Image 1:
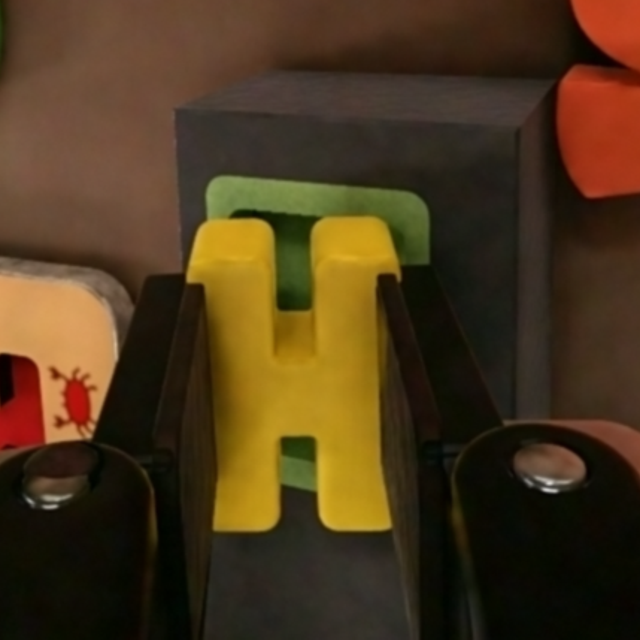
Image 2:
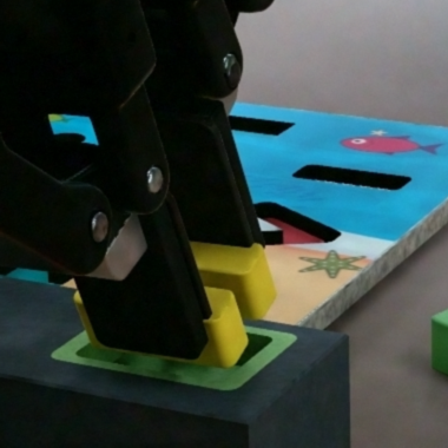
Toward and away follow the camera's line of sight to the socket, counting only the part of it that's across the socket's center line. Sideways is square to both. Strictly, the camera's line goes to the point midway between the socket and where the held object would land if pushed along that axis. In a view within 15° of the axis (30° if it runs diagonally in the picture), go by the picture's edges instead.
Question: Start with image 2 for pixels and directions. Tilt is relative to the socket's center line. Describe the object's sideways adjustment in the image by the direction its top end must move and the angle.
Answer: Right, 12°
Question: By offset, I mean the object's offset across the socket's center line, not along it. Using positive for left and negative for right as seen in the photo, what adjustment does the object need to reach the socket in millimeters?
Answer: +2.0 mm
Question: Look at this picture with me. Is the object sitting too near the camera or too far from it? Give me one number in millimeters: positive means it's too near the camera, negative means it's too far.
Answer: +0.9 mm
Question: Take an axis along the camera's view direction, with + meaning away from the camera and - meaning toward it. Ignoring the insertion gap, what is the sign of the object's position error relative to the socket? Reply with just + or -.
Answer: -
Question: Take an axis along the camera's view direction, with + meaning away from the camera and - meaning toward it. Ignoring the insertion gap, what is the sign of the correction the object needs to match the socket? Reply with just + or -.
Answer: +
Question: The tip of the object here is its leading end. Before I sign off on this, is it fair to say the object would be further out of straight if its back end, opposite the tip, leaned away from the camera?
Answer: No
